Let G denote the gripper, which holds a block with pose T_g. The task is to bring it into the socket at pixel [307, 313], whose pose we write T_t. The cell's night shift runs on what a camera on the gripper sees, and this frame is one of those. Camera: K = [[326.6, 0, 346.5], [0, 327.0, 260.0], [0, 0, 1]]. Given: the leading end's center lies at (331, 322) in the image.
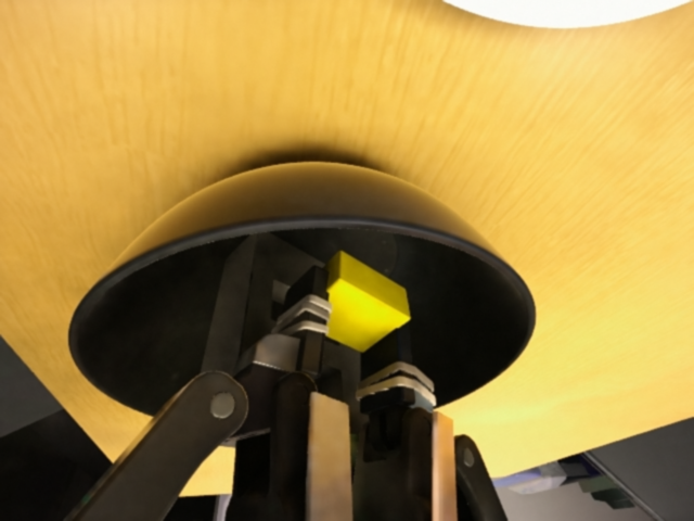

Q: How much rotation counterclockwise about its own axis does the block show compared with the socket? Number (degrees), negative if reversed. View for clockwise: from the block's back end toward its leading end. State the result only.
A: -8
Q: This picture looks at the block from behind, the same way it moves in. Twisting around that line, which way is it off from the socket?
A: Clockwise.
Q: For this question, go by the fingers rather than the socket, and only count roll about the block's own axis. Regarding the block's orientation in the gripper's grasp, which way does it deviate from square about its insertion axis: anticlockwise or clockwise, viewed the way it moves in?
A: Clockwise
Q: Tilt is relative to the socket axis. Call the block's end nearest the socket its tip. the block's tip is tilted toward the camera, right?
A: no
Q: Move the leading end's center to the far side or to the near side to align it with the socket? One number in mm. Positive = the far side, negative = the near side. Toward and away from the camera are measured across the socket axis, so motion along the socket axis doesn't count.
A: +8.2
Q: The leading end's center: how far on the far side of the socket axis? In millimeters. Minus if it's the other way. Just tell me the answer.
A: -8.2
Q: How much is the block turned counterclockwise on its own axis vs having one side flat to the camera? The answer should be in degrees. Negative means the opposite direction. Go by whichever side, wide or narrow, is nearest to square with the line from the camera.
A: +36
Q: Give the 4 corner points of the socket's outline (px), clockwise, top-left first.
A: (273, 278), (336, 309), (339, 346), (270, 319)
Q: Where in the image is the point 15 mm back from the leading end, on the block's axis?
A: (354, 303)
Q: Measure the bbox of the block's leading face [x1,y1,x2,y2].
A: [294, 291, 363, 354]
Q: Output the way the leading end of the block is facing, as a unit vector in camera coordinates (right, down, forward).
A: [-0.61, 0.59, 0.53]
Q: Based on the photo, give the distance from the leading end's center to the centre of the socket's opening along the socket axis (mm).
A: 14.7
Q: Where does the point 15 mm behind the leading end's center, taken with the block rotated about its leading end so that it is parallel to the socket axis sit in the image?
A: (358, 305)
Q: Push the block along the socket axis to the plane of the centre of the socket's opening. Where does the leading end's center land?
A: (307, 337)
